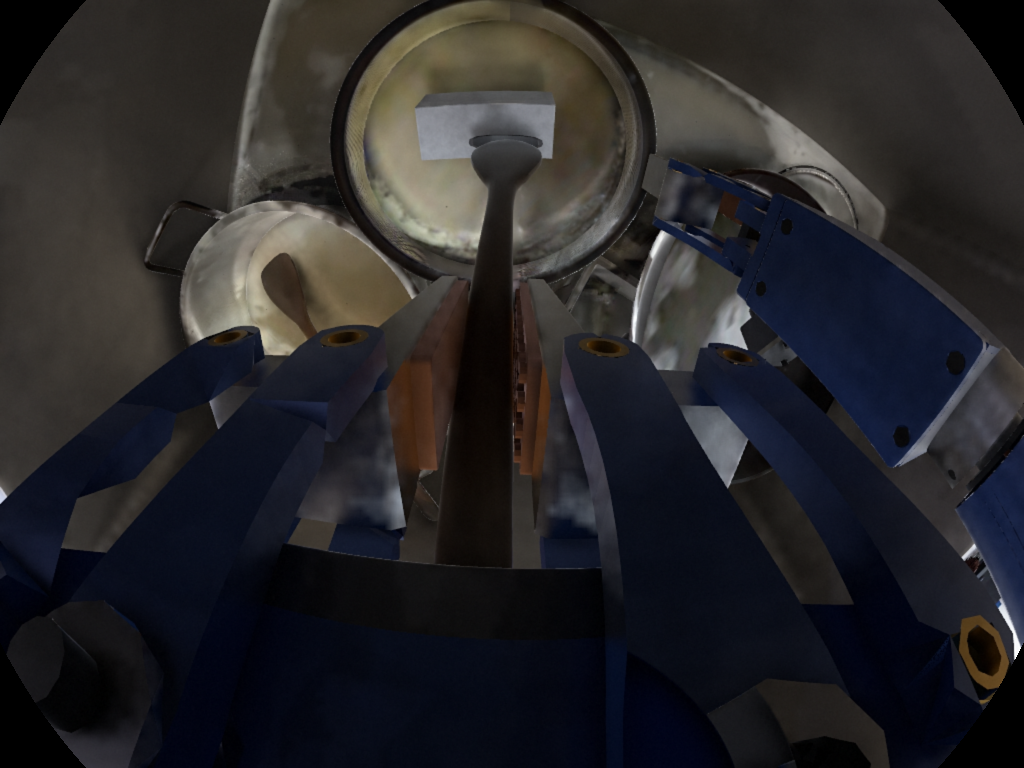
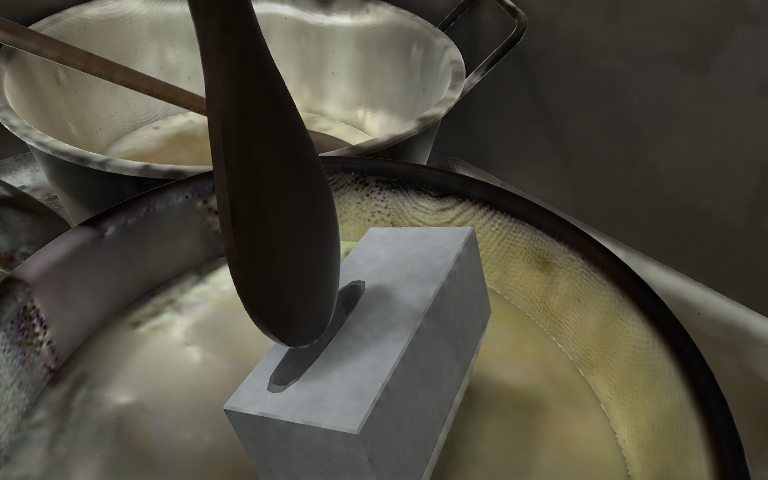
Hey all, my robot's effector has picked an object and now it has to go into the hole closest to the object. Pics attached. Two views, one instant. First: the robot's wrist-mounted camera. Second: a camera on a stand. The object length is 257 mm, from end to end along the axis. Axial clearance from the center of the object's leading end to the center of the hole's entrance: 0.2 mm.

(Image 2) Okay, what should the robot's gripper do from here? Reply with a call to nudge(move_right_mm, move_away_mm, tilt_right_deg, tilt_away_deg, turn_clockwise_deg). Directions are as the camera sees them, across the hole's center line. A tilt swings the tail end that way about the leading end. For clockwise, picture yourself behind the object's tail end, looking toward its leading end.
nudge(1.2, 1.0, -3, 3, 0)
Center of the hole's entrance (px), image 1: [505, 142]
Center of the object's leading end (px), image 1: [508, 142]
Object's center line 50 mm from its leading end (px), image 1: [505, 169]
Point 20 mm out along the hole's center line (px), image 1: [504, 154]
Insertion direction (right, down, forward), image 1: [0.02, -0.83, 0.56]
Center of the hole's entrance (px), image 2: [321, 330]
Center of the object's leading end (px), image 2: [317, 333]
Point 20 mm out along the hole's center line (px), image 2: [296, 265]
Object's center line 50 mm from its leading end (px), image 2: [261, 152]
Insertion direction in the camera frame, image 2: [0.25, 0.85, 0.47]
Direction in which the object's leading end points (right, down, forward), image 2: [0.18, 0.84, 0.51]
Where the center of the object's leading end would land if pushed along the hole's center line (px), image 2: [317, 334]
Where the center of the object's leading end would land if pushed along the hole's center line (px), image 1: [508, 142]
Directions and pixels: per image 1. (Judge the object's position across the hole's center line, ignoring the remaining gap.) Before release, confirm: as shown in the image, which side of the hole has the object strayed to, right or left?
Right
